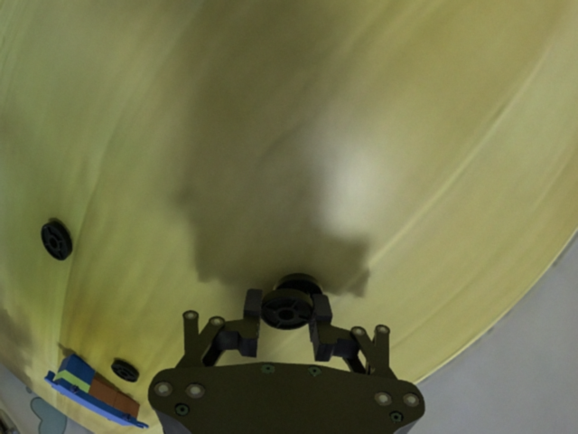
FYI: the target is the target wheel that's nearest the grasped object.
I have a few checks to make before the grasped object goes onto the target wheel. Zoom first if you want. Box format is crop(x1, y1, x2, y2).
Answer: crop(220, 220, 340, 340)
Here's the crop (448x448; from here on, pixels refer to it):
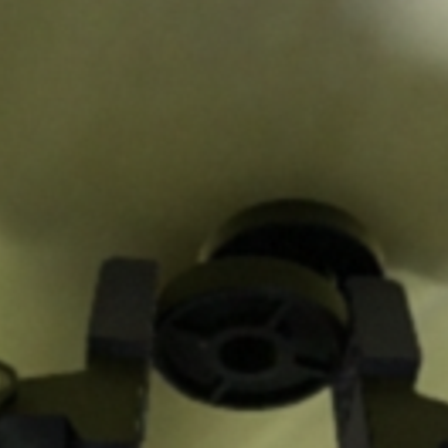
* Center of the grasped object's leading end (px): (249, 321)
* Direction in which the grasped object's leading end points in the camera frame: [0.00, -0.50, 0.86]
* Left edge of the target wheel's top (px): (195, 297)
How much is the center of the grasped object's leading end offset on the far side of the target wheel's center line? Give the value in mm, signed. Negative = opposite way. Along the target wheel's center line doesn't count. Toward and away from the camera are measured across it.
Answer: -0.3
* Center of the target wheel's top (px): (291, 297)
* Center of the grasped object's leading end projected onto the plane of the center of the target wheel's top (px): (249, 296)
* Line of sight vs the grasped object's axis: 49°
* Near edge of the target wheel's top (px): (292, 221)
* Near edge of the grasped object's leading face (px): (247, 252)
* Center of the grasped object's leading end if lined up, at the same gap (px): (292, 322)
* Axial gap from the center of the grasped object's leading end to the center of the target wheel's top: 5.3 mm
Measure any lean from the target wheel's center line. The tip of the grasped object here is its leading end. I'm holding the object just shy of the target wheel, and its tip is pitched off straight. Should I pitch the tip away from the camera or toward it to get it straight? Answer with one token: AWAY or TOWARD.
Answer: AWAY
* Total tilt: 7°
